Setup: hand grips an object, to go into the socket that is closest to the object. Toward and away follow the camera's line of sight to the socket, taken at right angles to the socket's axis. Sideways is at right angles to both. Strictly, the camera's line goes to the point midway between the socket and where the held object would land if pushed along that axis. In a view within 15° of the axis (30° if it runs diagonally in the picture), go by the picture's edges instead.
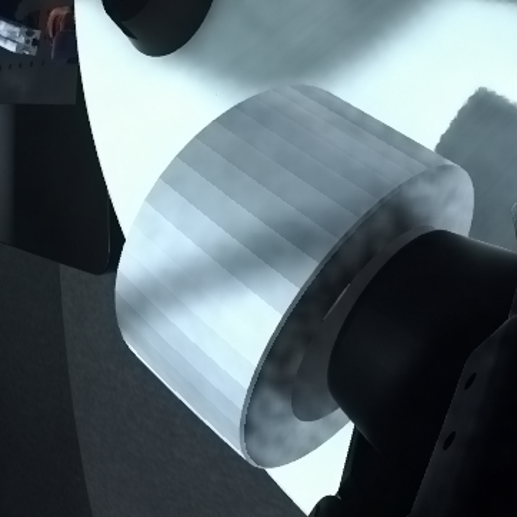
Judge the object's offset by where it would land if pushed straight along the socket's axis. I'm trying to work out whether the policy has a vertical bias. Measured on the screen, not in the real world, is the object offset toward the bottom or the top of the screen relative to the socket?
Top

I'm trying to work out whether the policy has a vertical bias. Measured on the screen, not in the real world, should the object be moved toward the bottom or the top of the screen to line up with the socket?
Bottom

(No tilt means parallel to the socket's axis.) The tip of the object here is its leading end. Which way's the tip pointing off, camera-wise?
Away from the camera.

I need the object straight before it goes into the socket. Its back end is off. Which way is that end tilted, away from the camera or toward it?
Toward the camera.

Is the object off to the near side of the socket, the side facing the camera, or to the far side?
near
